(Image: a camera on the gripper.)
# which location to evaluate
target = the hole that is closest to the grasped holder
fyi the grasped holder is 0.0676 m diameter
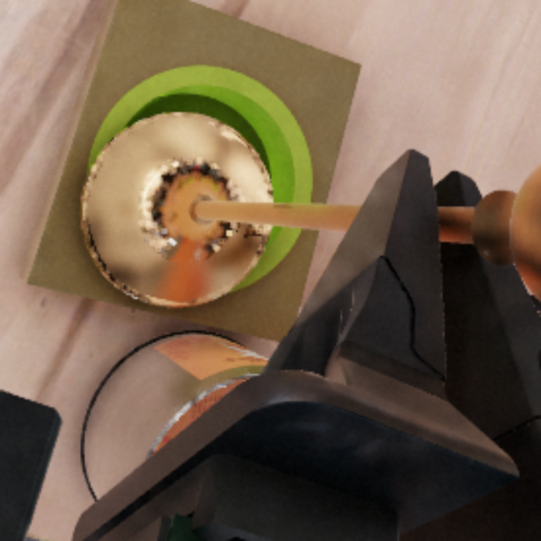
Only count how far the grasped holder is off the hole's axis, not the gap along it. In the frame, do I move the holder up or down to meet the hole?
up
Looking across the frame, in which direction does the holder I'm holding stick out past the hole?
To the left.
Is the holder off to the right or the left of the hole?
It's off to the left.
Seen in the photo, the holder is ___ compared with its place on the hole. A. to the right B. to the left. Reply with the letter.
B
